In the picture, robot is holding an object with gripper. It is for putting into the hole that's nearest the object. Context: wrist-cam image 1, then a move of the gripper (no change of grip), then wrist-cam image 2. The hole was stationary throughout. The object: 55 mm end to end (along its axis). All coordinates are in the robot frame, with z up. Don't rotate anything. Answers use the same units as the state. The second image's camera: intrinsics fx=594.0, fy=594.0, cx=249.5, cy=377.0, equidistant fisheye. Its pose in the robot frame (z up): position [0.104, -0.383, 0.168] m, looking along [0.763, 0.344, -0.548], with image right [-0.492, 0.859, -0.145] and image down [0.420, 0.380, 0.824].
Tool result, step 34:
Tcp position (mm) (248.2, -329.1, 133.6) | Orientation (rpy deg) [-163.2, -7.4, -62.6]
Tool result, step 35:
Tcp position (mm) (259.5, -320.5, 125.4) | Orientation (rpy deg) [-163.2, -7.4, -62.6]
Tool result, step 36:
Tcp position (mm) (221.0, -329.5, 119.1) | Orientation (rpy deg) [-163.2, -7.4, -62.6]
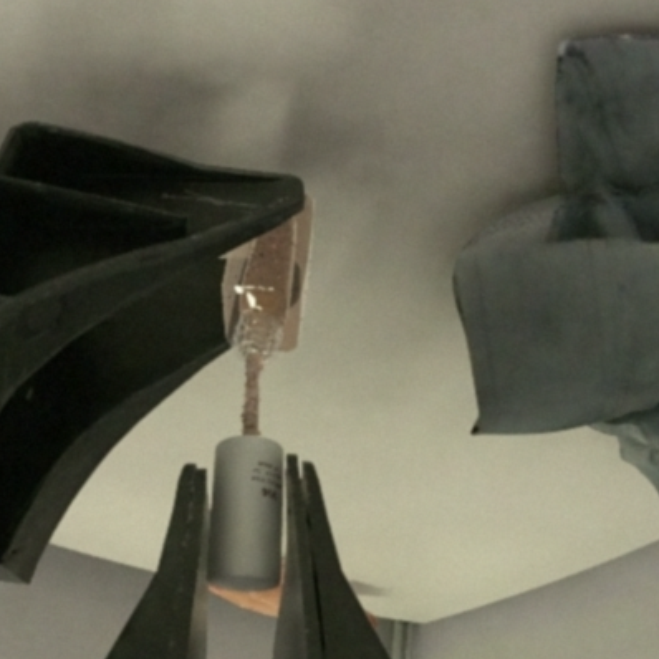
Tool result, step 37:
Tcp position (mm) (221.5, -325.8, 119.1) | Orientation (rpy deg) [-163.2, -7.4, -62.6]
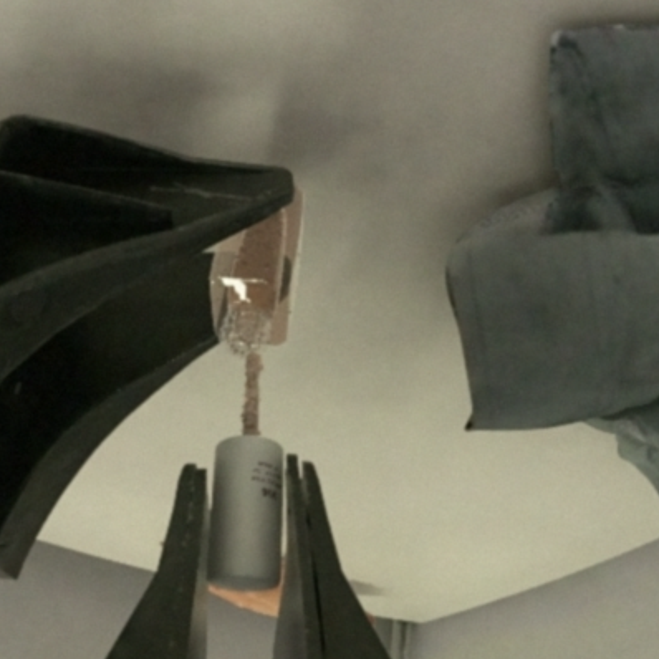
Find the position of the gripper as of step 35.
(259.5, -320.5, 125.4)

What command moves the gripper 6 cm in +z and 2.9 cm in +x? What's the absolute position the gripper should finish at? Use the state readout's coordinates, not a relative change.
(250.5, -325.8, 179.1)
